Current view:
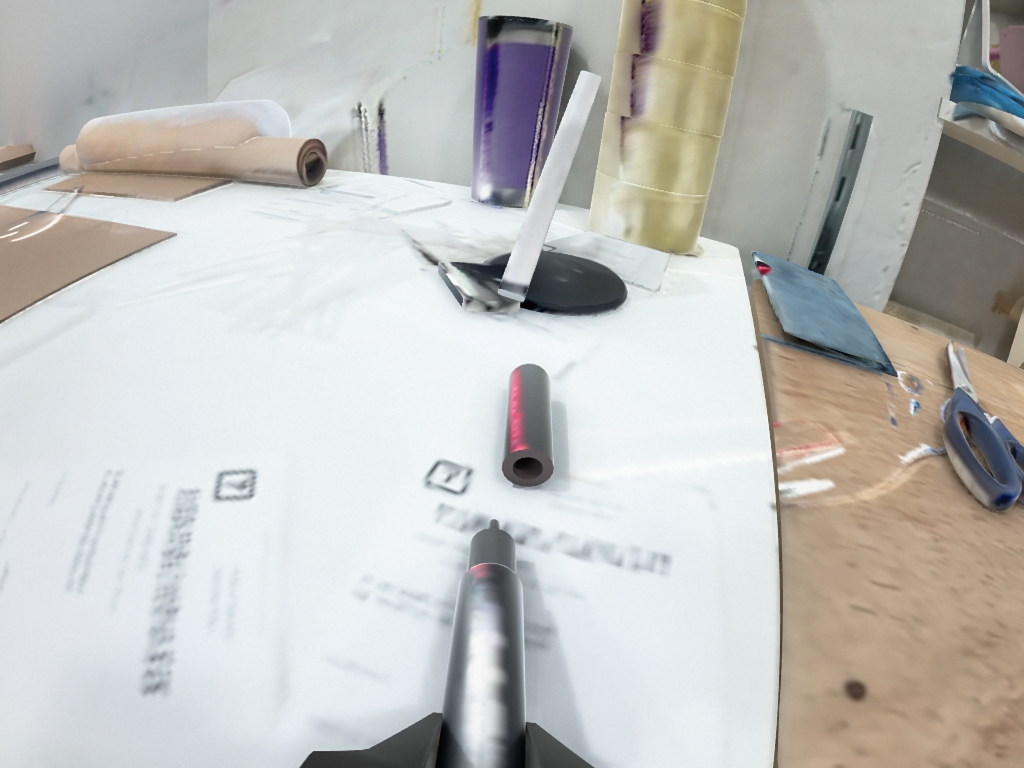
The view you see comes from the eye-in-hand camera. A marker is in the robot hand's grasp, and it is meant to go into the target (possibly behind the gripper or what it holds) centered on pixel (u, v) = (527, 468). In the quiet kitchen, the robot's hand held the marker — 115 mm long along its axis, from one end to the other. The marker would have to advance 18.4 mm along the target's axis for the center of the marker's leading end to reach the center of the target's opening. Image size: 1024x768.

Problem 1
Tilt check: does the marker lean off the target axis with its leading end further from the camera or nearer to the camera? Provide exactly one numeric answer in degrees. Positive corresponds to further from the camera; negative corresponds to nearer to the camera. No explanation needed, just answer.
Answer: +19
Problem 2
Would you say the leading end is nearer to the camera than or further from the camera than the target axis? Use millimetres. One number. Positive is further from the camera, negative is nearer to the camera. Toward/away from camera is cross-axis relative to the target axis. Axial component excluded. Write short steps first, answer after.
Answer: Leading end at (494, 522), target at (527, 468)
Gap along the axis ≈ 18.4 mm
Pushed straight in, it lands at (498, 476)
Its miss has a component of 9.5 px further from the camera
Scale that way ≈ 2.41 px/mm
Offset = 9.5 / 2.41 = 3.9 mm
Answer: +3.9
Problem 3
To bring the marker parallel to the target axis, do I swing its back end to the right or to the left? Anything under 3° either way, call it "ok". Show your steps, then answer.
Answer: Leading end at (494, 522)
50 mm back along its center line: (486, 651)
If it were straight, that would be at (480, 692)
The difference has a component of 5.7 px to the right
At about 4.92 px/mm, that's 5.7 / 4.92 = 1.2 mm
Its back end leans asin(1.2 / 50) = 1° that way, so its leading end points to the left
Answer: ok
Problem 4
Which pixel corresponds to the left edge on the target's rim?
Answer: (512, 467)
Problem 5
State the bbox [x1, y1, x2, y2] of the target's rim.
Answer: [512, 457, 543, 479]
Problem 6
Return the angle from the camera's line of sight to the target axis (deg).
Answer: 43
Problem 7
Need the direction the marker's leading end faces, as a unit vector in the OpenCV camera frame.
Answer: [0.00, -0.27, 0.96]
